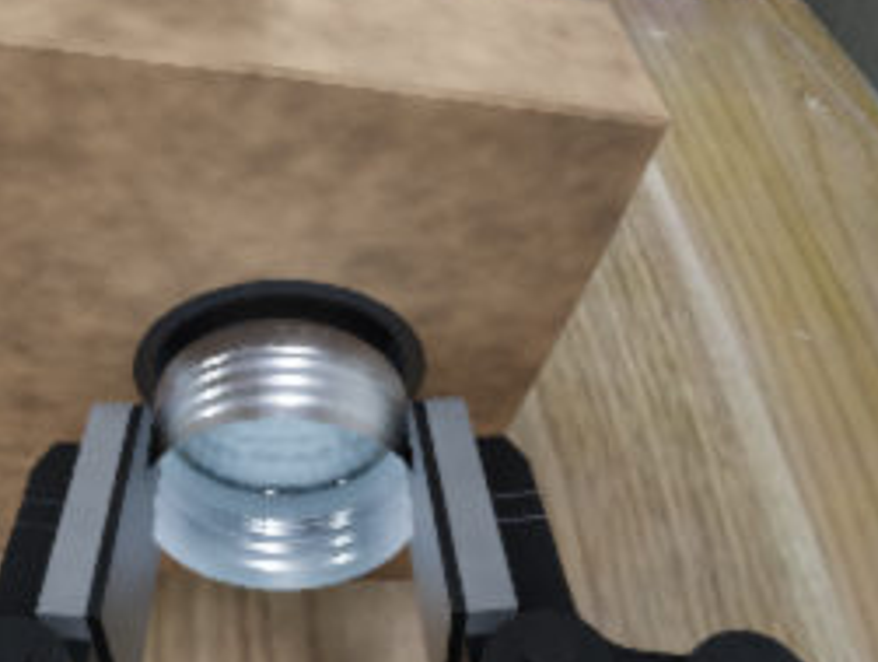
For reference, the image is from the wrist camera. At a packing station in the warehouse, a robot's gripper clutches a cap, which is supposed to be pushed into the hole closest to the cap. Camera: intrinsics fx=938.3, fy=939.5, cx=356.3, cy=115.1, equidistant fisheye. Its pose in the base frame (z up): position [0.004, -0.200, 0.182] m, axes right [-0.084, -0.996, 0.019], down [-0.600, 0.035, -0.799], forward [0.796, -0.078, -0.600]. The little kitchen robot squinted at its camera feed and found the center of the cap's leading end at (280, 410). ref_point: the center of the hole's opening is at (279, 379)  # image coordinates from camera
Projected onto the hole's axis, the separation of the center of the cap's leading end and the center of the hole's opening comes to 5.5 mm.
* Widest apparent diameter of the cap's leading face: 251 px
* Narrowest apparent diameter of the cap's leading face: 174 px
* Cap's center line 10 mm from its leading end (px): (281, 464)
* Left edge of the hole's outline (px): (153, 381)
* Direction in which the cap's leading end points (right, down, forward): [-0.06, -0.46, 0.88]
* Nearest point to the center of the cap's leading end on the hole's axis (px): (281, 410)
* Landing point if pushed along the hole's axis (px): (279, 379)
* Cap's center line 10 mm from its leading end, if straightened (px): (283, 471)
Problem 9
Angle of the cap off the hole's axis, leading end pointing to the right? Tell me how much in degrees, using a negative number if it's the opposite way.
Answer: 1.5
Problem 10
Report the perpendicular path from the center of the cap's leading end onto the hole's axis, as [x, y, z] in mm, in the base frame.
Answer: [0.0, 0.0, 0.1]
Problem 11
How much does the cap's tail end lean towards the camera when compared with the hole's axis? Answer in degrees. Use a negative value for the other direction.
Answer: 9.3
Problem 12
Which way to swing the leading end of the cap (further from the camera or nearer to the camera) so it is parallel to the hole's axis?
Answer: Nearer
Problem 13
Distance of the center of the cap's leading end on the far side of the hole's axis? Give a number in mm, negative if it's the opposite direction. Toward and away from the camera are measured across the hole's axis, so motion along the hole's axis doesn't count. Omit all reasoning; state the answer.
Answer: 0.1
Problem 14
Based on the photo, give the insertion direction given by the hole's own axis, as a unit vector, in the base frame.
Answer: [1.00, 0.00, 0.00]
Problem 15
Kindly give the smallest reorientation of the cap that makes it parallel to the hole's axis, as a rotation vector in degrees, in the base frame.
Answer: [0, -9, 1]
